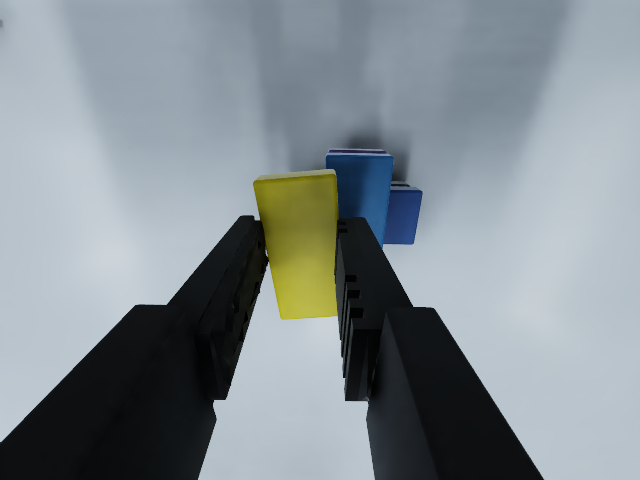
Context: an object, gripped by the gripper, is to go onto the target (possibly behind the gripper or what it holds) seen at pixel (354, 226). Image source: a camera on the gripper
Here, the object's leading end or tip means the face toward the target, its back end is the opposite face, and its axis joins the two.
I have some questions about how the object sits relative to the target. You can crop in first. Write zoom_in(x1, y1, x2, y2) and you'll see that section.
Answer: zoom_in(170, 70, 490, 390)
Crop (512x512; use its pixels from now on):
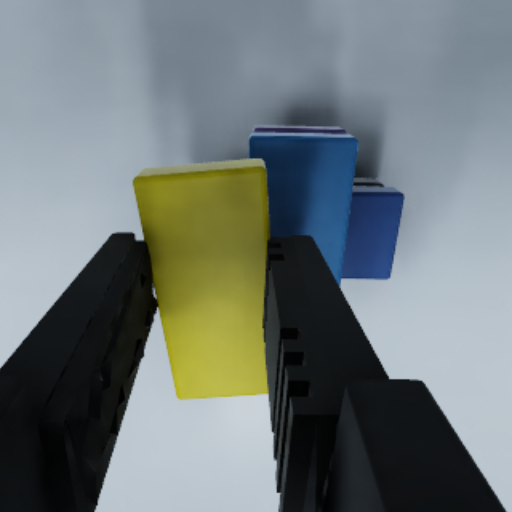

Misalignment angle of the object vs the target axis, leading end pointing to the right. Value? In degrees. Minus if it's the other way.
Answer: -1

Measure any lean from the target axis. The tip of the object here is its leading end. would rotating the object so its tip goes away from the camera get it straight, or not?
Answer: yes

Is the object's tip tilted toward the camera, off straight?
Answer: Yes.

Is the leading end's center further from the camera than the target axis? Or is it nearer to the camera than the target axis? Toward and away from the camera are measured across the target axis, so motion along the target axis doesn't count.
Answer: further

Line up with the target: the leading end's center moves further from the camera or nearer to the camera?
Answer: nearer

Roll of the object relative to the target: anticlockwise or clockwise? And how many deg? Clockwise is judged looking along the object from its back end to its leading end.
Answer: anticlockwise, 6 deg

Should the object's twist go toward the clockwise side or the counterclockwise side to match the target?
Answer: clockwise

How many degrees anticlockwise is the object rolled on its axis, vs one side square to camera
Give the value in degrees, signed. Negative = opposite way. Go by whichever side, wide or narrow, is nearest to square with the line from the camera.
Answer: 12

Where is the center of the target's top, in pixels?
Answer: [295, 250]

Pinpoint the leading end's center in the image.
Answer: [217, 282]

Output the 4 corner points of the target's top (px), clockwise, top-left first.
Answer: [247, 134], [361, 137], [334, 344], [242, 341]

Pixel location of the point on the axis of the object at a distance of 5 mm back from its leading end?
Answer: [215, 296]

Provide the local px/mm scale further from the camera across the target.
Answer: 4.7

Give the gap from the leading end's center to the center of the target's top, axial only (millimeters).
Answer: 9.6 mm

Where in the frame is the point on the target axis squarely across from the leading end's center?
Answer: [301, 270]

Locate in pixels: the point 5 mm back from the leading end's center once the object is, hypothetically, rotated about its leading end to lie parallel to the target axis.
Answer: [214, 294]

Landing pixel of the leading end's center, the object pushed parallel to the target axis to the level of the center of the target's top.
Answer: [220, 261]

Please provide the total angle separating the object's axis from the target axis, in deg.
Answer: 3 deg
